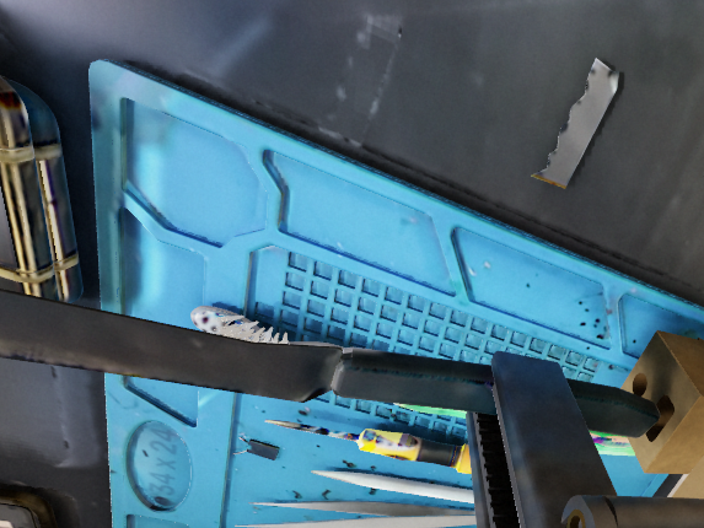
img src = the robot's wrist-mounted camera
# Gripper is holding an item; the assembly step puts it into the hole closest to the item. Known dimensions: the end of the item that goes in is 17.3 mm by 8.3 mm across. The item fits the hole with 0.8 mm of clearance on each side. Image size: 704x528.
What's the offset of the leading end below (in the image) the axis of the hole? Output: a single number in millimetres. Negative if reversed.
0.2
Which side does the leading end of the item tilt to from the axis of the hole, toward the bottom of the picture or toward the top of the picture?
down
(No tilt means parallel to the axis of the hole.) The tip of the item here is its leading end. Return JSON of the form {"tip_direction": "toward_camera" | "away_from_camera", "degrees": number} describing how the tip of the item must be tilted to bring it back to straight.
{"tip_direction": "away_from_camera", "degrees": 2.0}
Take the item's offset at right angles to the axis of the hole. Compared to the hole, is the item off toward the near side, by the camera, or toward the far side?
Toward the near side, 1.9 mm.
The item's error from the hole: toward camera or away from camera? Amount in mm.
Toward camera, 1.9 mm.
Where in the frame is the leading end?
[653, 418]
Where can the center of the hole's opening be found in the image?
[658, 418]
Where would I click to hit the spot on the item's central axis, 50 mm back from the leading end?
[527, 397]
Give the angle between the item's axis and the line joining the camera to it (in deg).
53.8 deg
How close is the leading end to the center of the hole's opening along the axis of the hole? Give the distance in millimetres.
3.9 mm
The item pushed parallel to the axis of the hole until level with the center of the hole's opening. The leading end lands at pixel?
[661, 419]
